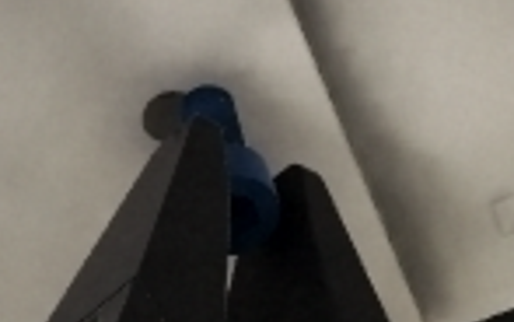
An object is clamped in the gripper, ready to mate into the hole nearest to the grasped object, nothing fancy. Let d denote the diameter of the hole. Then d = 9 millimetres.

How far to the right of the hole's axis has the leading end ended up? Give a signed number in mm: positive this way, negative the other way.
5.3
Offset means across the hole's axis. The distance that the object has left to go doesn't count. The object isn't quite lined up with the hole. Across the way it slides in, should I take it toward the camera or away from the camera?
away
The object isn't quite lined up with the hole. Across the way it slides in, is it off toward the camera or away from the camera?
toward
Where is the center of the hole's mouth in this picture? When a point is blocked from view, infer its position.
(172, 118)
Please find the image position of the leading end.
(206, 106)
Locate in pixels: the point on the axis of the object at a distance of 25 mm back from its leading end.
(228, 203)
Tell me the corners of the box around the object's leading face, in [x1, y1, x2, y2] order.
[179, 82, 234, 130]
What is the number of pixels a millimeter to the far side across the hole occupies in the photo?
5.6
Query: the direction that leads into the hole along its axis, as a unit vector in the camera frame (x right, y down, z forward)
[-0.12, -0.51, 0.85]
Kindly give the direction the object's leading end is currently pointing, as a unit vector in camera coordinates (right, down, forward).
[-0.12, -0.49, 0.86]
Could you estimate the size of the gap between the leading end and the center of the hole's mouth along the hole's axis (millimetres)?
1.3 mm
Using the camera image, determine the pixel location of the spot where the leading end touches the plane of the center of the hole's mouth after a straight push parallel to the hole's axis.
(205, 102)
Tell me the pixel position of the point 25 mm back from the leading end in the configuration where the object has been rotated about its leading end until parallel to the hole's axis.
(228, 207)
